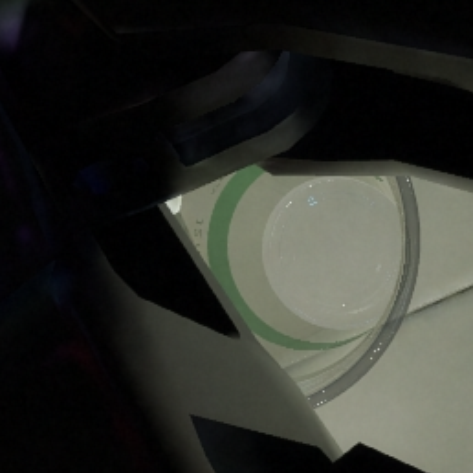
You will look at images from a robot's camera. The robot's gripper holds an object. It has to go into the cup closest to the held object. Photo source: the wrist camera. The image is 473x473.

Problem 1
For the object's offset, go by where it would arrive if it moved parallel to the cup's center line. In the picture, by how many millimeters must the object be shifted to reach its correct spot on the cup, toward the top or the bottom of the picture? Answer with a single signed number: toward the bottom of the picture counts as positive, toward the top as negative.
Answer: +1.0 mm

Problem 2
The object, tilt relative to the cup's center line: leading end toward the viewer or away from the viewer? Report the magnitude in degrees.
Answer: Can't tell exactly from this view: somewhere between 15° toward and 14° away. I'd look again from closer, or from another side.

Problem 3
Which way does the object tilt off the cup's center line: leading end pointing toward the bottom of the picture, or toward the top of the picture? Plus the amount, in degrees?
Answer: Hard to tell from this view: probably between 17° up and 12° down. I'd look again from closer, or from another side.

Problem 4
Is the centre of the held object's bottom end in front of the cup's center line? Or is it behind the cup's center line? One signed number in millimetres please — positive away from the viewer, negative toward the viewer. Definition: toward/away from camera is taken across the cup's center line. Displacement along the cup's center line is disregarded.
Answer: 2.2

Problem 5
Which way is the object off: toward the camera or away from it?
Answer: Away from the camera, 2.2 mm.

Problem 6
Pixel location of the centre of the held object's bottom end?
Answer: (172,214)

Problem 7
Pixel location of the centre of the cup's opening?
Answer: (226,229)

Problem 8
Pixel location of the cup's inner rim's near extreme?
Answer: (405,266)

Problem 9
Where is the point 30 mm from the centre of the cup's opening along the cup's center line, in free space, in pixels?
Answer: (178,220)

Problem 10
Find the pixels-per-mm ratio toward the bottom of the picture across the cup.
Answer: 3.9

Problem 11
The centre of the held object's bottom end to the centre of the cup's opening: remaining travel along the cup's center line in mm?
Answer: 29.2 mm

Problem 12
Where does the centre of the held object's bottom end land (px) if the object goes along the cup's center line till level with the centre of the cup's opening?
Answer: (219,224)
